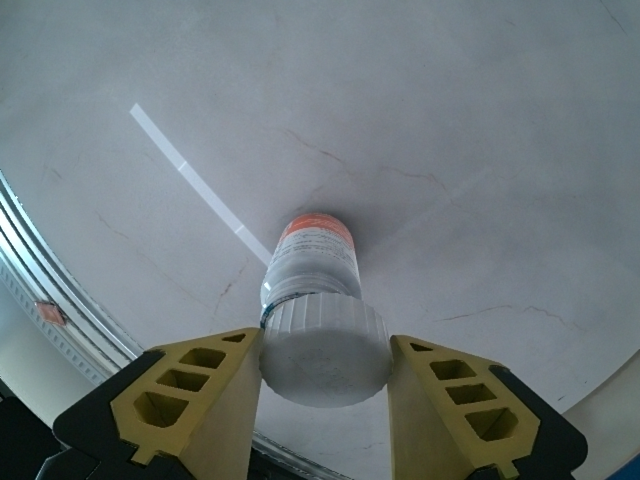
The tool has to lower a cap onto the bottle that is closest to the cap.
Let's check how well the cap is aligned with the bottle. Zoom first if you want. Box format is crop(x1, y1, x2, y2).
crop(180, 220, 440, 480)
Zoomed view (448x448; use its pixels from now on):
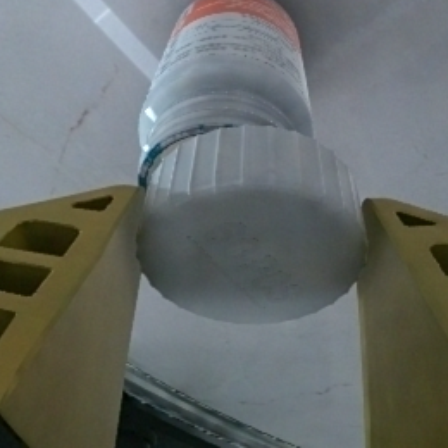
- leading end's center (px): [252, 208]

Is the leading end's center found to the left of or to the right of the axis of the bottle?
right

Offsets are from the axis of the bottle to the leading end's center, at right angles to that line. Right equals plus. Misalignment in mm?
6.9 mm
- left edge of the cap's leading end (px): [147, 200]
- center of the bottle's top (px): [219, 194]
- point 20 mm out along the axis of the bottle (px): [212, 264]
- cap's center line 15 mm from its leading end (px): [251, 266]
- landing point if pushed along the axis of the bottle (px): [253, 186]
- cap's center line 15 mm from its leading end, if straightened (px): [250, 264]

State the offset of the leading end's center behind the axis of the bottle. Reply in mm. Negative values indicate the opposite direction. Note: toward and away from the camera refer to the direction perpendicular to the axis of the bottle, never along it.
-3.0

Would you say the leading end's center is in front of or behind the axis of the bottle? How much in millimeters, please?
in front, 3.0 mm

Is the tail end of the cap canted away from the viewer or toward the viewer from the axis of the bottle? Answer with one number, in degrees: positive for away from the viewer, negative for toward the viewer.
2

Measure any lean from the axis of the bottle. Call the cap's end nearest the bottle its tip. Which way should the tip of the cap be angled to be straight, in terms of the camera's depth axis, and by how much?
Away from the camera, 2°
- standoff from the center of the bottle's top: 6.9 mm
